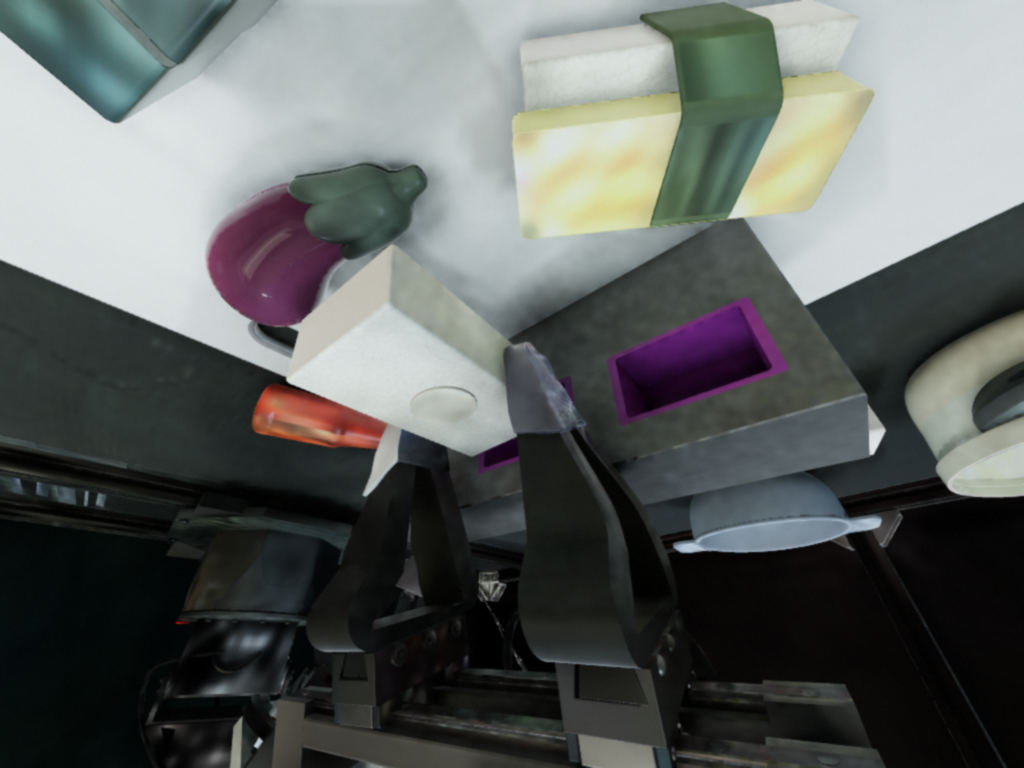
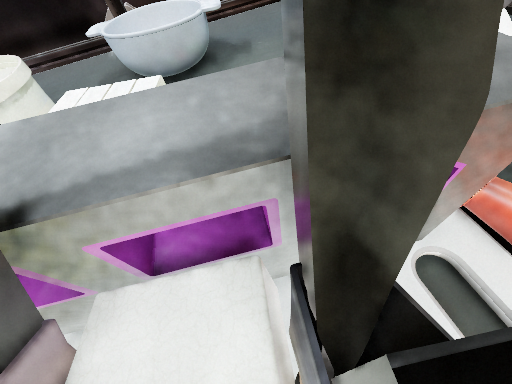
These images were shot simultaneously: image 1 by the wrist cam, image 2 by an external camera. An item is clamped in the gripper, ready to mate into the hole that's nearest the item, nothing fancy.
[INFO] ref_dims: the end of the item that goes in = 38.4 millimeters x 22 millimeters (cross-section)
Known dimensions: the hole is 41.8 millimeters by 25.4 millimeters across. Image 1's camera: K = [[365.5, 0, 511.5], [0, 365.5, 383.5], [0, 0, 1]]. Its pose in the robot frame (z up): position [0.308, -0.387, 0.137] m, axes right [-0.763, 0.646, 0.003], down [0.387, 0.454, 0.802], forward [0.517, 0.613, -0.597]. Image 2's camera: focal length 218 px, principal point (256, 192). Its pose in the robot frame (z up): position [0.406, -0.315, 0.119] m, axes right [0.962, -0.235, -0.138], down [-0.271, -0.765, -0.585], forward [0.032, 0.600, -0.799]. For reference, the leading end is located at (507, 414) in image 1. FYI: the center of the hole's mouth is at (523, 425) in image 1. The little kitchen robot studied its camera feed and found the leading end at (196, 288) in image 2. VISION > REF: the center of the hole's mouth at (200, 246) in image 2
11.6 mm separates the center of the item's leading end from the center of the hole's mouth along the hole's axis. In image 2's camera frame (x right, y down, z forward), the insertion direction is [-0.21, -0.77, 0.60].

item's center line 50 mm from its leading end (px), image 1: (406, 354)
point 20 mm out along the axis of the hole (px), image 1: (490, 404)
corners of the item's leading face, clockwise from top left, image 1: (467, 409), (544, 369), (556, 420), (471, 458)
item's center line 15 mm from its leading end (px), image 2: (192, 363)
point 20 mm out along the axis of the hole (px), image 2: (204, 325)
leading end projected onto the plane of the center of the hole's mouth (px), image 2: (194, 246)
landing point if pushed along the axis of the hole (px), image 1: (525, 426)
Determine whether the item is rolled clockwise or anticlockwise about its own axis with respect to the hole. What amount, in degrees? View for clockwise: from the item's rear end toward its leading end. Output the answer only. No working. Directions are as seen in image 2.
anticlockwise, 6 degrees
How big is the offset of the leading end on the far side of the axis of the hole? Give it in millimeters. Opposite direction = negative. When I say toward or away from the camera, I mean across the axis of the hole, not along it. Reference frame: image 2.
-0.4
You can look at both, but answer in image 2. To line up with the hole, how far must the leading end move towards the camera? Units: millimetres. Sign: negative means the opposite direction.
-0.4
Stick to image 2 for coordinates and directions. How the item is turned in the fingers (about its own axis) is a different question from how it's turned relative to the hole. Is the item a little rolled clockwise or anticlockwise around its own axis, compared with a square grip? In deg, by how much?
anticlockwise, 6 degrees
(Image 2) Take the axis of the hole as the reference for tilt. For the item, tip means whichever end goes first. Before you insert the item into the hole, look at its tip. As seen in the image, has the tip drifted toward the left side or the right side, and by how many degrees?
The right side, 6 degrees
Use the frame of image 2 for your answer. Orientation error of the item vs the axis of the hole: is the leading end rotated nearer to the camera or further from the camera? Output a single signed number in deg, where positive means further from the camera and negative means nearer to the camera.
+4
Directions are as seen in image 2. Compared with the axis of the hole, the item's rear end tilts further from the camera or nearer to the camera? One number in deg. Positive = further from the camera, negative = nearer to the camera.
-4
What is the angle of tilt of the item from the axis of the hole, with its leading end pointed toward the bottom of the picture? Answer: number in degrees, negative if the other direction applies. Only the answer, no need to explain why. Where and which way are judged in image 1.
-1
